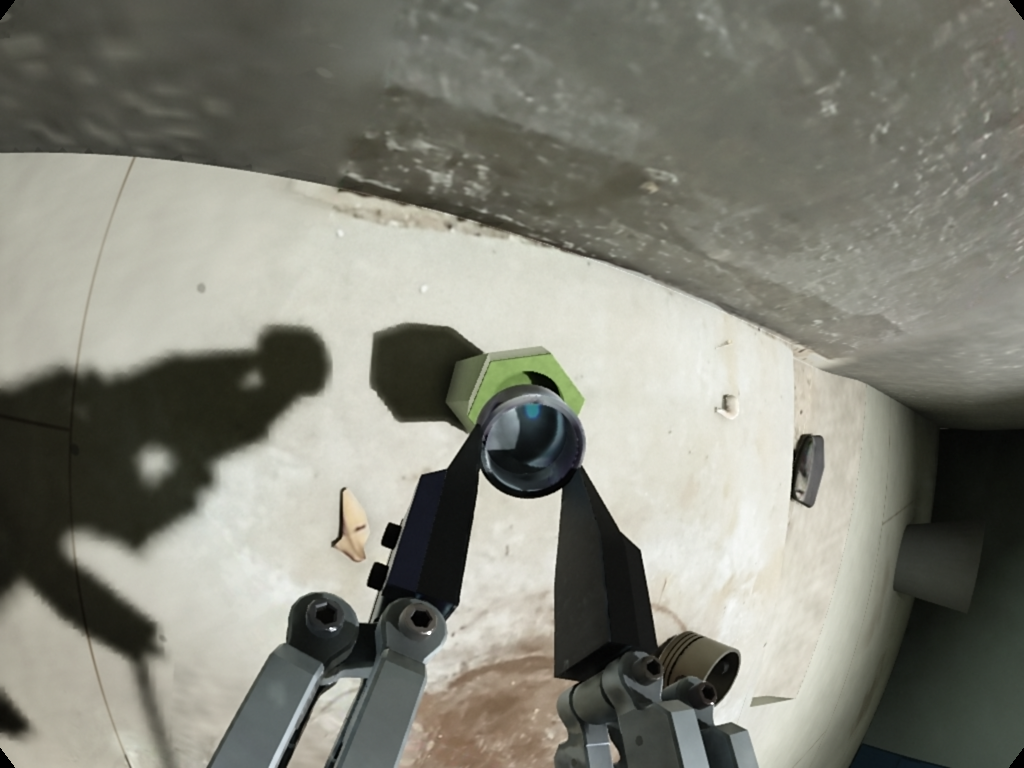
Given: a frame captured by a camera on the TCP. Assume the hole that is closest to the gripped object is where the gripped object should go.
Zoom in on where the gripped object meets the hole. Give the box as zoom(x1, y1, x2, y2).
zoom(440, 300, 650, 510)
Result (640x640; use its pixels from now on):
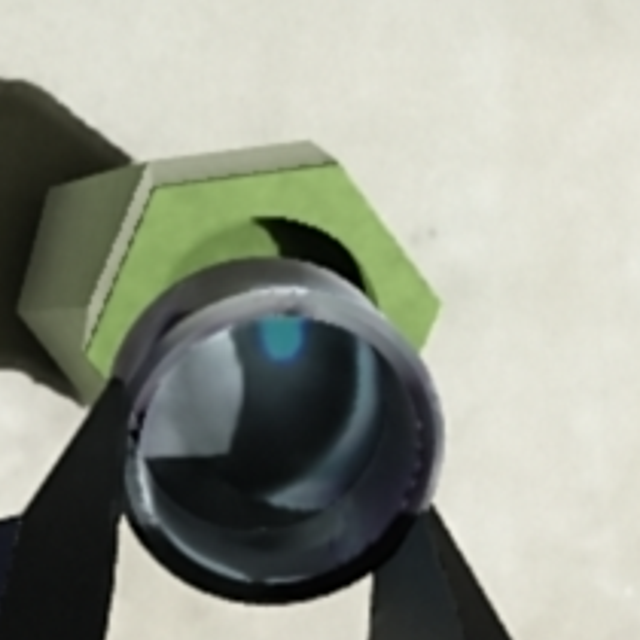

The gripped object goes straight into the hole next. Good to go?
Not yet. Move the gripped object 5 mm to the right and 4 mm toward the bottom of the picture. Then push it straight in.

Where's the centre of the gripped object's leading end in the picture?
[256, 402]

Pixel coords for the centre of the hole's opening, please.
[265, 331]

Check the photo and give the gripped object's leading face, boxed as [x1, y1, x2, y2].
[105, 254, 404, 541]

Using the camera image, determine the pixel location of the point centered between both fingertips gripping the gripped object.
[259, 456]

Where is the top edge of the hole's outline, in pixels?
[266, 215]

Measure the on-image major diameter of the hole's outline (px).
233

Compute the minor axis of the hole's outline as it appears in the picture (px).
222

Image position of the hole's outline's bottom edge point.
[264, 441]

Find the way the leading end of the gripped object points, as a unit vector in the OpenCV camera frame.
[-0.10, -0.18, 0.98]

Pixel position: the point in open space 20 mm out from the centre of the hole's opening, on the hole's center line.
[282, 372]

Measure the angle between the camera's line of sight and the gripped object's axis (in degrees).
18

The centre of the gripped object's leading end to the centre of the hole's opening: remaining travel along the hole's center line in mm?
44 mm

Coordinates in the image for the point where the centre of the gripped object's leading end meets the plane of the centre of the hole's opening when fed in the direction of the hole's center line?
[224, 303]

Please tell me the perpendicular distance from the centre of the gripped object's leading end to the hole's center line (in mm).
7
